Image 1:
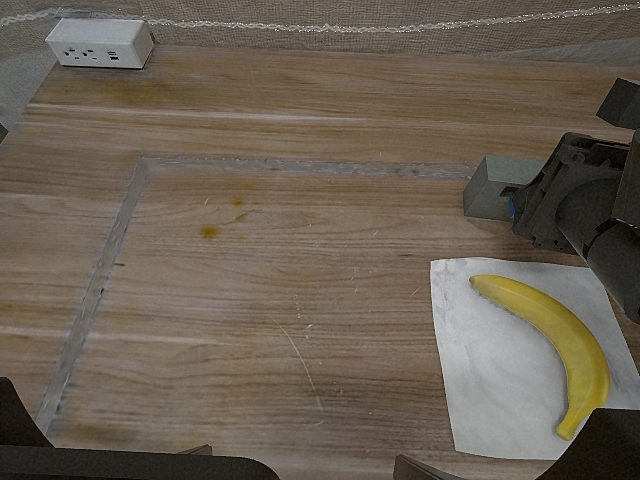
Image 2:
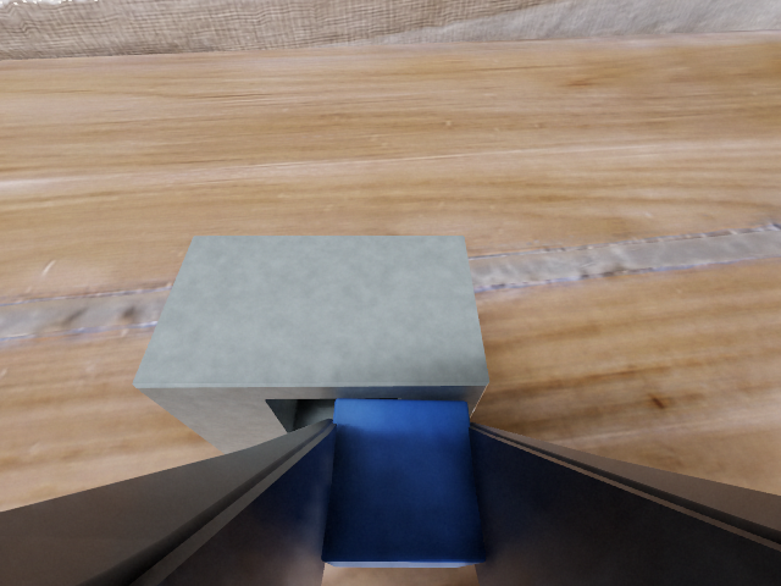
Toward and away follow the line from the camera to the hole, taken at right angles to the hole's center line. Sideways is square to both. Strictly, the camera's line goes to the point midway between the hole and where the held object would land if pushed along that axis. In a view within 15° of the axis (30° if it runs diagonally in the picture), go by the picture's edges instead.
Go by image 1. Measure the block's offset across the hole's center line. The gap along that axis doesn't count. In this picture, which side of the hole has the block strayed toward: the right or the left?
It has strayed toward the right.
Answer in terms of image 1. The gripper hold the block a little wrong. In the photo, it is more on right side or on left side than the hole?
Right side
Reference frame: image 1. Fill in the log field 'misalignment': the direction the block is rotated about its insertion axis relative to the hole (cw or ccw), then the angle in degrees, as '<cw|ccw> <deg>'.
cw 2
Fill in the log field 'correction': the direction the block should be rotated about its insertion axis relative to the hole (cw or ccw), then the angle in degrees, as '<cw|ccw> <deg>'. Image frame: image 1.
ccw 2
